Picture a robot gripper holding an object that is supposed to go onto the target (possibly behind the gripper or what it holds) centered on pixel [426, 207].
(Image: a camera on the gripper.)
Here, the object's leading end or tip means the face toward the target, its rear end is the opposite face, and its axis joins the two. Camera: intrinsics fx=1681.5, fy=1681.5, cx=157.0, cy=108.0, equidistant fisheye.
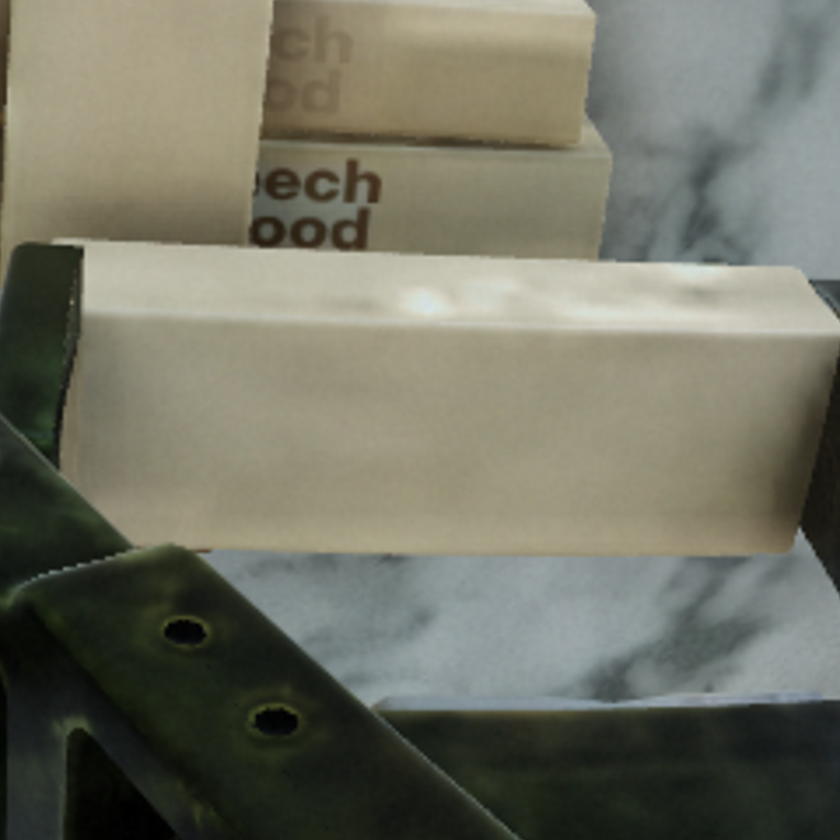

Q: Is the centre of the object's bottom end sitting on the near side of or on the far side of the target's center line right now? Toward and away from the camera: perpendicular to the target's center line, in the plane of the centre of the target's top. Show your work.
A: Leading end at (424, 367), target at (426, 207)
Gap along the axis ≈ 23.3 mm
Pushed straight on, it lands at (394, 266)
Its miss has a component of 45.7 px to the far side
Scale that way ≈ 8.06 px/mm
Offset = 45.7 / 8.06 = 5.7 mm
Answer: far side

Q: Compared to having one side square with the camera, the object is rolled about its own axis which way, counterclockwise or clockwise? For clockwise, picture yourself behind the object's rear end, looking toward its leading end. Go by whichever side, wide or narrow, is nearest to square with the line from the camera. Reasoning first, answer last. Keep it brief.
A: Across its leading end, its midline runs from (45, 351) to (775, 375)
Square to the camera, that would run from (66, 466) to (779, 258)
So it's rolled about 21° clockwise
Answer: clockwise

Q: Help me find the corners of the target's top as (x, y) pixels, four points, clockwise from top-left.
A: (241, 137), (617, 152), (598, 273), (233, 262)

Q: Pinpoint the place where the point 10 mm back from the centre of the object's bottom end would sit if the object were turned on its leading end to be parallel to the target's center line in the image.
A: (438, 419)
